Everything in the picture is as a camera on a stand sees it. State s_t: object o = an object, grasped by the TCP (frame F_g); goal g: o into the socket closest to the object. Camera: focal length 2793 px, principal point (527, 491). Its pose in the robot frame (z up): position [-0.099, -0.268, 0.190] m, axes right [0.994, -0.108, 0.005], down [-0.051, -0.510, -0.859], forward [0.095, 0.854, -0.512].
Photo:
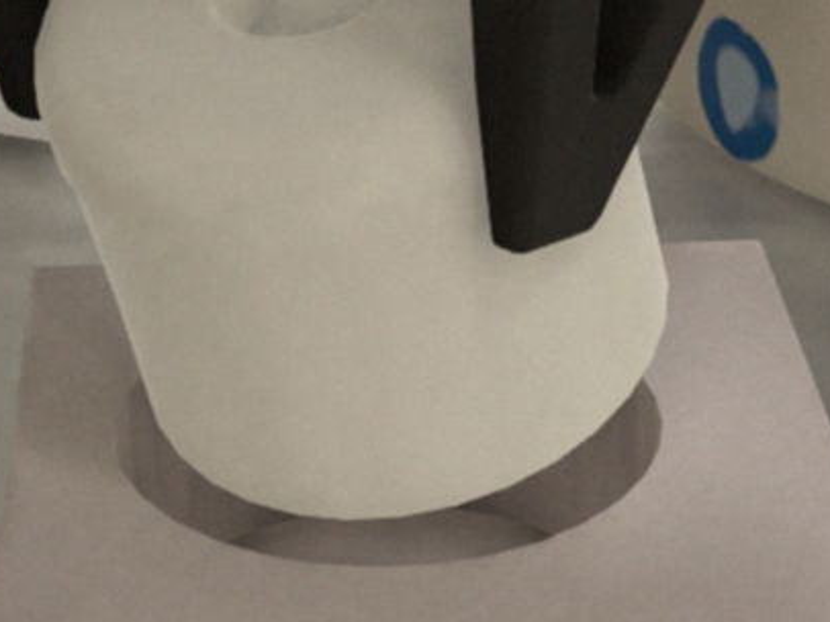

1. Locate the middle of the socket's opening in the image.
(388, 420)
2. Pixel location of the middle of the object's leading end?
(404, 321)
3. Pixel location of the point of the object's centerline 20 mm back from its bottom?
(365, 182)
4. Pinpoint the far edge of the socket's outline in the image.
(386, 296)
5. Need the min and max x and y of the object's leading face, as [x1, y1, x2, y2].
[147, 146, 667, 518]
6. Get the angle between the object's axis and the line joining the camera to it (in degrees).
48
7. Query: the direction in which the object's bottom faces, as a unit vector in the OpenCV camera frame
[0.17, 0.67, 0.72]
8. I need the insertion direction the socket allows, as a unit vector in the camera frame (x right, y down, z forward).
[-0.01, 0.86, 0.51]
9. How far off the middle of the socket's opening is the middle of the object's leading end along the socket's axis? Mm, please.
9.7 mm
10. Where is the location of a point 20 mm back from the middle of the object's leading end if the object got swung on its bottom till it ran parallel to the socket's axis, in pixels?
(401, 150)
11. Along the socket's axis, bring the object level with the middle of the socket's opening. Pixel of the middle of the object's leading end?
(406, 399)
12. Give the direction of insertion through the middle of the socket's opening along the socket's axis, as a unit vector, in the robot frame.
[0.00, 0.00, -1.00]
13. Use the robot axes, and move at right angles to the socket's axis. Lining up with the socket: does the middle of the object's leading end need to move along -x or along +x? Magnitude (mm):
2.2 mm -x
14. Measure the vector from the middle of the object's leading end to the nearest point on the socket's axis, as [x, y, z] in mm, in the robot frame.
[-2.2, -4.4, 0.0]
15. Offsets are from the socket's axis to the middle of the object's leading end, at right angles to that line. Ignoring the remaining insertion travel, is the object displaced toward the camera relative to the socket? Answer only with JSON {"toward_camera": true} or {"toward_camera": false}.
{"toward_camera": false}
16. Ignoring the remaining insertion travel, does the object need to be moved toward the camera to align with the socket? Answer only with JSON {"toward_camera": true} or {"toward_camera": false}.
{"toward_camera": true}
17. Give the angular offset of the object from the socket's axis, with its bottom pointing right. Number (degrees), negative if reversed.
11
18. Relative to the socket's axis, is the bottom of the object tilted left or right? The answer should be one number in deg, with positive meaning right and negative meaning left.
11
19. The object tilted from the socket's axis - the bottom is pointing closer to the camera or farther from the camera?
farther
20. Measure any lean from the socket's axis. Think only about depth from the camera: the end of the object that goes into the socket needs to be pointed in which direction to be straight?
Toward the camera
